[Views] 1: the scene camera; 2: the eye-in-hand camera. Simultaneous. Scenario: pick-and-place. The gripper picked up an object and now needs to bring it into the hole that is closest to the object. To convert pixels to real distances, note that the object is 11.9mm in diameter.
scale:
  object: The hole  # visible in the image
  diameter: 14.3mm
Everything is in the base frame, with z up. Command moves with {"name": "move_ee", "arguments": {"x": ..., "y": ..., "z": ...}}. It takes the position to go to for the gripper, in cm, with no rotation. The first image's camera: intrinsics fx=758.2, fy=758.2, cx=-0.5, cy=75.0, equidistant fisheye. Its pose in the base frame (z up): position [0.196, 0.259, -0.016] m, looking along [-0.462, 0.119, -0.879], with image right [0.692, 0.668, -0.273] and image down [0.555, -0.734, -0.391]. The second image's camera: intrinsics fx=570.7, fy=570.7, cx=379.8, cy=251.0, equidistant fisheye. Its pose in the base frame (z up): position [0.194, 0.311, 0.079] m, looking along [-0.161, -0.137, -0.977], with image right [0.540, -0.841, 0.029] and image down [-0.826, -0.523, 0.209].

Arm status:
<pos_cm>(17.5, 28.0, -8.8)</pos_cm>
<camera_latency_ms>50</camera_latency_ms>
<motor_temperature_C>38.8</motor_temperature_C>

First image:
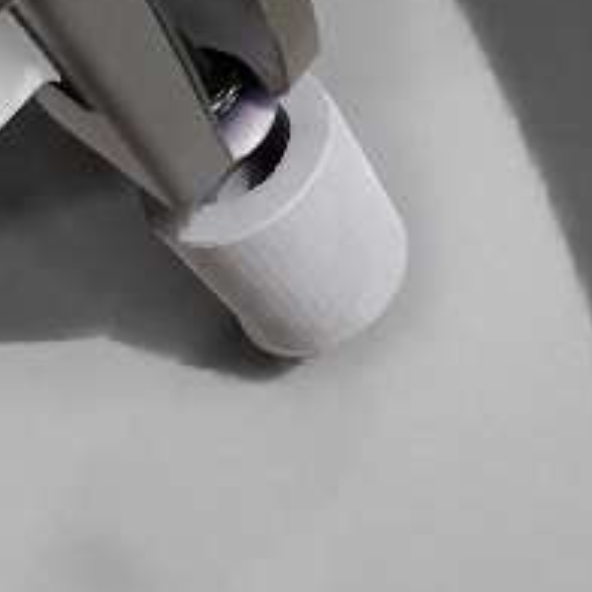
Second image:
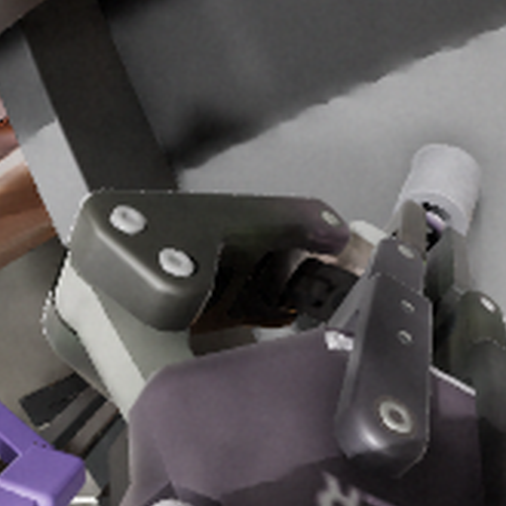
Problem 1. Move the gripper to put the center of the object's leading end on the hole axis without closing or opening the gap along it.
{"name": "move_ee", "arguments": {"x": 17.4, "y": 27.9, "z": -8.9}}
